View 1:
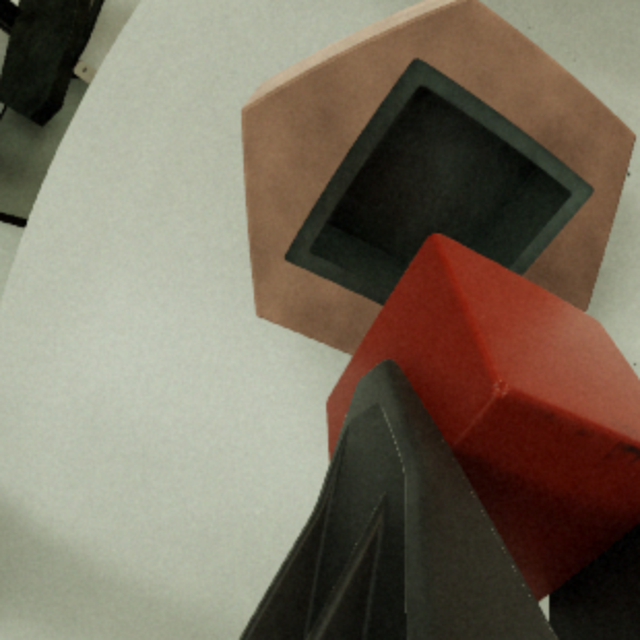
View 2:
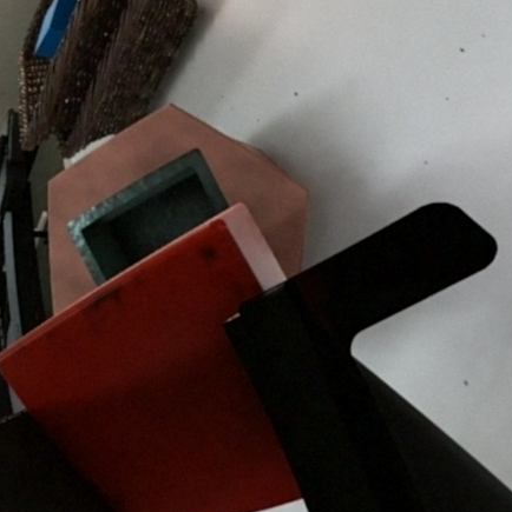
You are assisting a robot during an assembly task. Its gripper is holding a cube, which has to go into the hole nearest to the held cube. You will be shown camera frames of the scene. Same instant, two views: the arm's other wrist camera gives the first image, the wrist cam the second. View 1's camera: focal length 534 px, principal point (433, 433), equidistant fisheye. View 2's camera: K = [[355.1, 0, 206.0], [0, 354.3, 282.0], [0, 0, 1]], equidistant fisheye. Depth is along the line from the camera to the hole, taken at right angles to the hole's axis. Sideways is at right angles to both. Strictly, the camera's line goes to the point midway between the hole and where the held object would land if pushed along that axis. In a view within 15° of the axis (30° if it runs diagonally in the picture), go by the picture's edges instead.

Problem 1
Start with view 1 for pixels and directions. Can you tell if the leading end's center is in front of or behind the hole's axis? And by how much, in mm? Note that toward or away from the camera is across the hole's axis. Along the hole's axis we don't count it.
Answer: Behind, 22.5 mm
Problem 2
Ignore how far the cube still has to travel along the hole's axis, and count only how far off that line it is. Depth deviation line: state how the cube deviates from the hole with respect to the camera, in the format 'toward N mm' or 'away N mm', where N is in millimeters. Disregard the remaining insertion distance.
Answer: away 22.5 mm
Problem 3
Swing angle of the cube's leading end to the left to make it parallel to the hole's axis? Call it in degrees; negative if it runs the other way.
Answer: 0
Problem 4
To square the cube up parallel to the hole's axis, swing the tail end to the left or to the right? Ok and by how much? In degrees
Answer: 0 deg
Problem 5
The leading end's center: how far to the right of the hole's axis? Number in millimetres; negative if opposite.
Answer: -9.5
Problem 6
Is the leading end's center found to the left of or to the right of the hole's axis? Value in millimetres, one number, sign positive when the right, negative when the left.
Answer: -9.5
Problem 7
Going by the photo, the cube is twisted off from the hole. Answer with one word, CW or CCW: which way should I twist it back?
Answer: CW
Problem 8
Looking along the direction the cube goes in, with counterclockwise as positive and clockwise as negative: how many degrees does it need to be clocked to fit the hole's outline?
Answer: -4°
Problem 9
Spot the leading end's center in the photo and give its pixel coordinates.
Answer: (463, 358)
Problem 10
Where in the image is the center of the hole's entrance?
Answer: (443, 217)
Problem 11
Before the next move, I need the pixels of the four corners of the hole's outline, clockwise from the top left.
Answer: (420, 83), (573, 193), (460, 327), (307, 251)
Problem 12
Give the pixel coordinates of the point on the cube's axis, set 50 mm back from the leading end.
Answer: (524, 530)
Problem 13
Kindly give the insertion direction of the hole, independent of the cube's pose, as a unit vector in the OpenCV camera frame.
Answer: [-0.18, -0.71, 0.68]
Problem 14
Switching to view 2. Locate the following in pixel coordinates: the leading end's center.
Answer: (210, 321)
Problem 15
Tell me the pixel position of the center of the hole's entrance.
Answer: (163, 259)
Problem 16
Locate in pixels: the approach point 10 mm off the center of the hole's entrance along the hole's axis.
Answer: (156, 265)
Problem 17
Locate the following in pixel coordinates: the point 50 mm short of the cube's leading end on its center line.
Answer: (165, 433)
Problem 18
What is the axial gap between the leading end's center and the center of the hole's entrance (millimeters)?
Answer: 29.0 mm
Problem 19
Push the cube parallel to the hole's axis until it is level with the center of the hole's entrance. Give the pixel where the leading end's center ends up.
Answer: (221, 292)
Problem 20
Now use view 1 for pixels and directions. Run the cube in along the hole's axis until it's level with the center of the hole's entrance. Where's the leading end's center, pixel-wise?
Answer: (440, 297)
